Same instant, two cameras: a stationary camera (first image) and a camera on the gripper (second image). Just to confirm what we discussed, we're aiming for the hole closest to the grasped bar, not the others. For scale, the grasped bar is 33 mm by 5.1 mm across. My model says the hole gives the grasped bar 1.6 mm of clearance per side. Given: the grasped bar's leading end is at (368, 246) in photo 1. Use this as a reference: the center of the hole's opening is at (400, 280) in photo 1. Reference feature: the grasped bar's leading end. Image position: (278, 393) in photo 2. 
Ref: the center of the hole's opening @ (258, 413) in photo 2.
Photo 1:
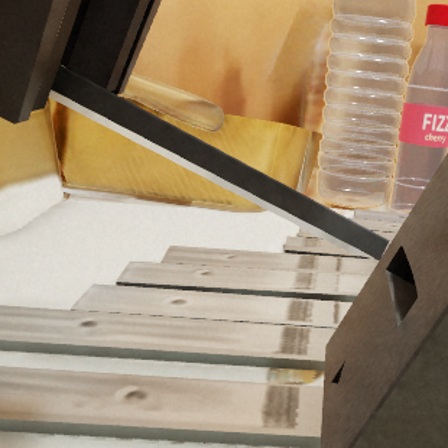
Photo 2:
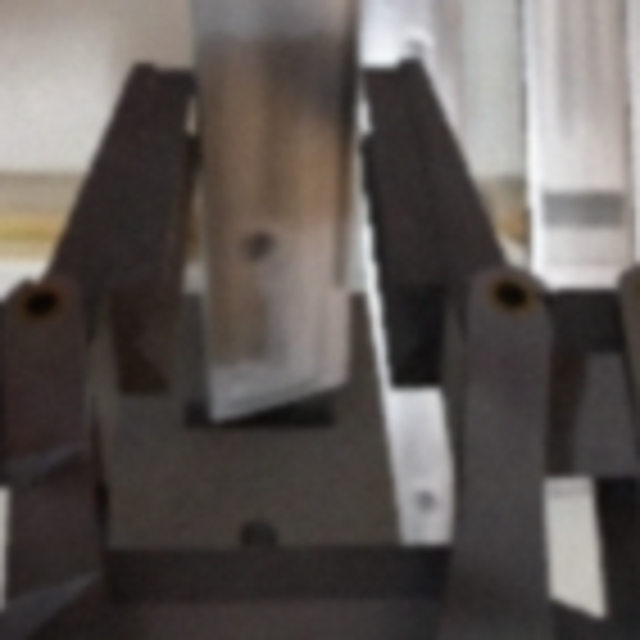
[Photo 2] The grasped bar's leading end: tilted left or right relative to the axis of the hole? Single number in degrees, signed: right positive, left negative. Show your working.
Leading end at (278, 393)
50 mm back along its center line: (278, 225)
If it were straight, that would be at (284, 229)
The difference has a component of 6.5 px left
At about 4.73 px/mm, that's 6.5 / 4.73 = 1.4 mm
Its tail end leans asin(1.4 / 50) = 2° that way, so its leading end points right
So: 2
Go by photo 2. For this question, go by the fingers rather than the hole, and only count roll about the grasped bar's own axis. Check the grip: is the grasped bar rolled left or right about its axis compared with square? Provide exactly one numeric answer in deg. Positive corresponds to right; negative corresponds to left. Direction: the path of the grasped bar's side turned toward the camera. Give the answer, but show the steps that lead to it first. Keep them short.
Across its leading end, its midline runs from (209, 414) to (344, 374)
Square in the fingers, that would run from (207, 394) to (349, 393)
So it's rolled about 18° right
So: 18
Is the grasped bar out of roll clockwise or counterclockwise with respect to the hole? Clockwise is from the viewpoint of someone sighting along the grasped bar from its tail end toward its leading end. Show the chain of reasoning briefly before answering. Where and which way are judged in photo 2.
Across its leading end, its midline runs from (209, 414) to (344, 374)
Matched to the hole, that would run from (207, 395) to (349, 392)
So it's rolled about 17° counterclockwise
So: Counterclockwise
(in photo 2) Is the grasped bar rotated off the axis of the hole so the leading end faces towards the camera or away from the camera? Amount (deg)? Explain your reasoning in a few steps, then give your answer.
Leading end at (278, 393)
50 mm back along its center line: (278, 225)
If it were straight, that would be at (284, 229)
The difference has a component of 4.5 px away from the camera
At about 3.43 px/mm, that's 4.5 / 3.43 = 1.3 mm
Its tail end leans asin(1.3 / 50) = 1° that way, so its leading end points towards the camera
So: Towards, 1°
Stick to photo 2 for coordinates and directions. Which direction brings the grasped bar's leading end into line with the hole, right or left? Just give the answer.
Left
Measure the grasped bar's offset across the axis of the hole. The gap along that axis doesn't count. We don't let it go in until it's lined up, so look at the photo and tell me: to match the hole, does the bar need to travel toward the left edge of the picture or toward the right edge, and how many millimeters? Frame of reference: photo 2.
Toward the left edge, 4.5 mm
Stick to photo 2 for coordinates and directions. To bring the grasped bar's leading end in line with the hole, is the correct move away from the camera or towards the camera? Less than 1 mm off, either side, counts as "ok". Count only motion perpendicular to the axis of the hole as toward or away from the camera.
Away
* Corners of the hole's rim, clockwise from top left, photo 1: (402, 243), (419, 294), (397, 327), (385, 269)
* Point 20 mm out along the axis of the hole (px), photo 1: (324, 237)
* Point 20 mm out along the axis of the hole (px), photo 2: (260, 354)
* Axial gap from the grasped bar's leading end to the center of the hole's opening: 9.6 mm
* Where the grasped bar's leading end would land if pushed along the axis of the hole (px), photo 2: (277, 422)
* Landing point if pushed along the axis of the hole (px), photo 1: (403, 266)
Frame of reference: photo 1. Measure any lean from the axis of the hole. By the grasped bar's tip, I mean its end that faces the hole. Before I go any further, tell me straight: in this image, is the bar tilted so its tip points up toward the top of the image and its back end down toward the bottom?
Yes
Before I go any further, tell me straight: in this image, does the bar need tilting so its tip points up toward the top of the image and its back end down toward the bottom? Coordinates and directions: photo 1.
No
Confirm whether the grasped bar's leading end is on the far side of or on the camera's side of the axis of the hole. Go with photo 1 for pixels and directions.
Far side
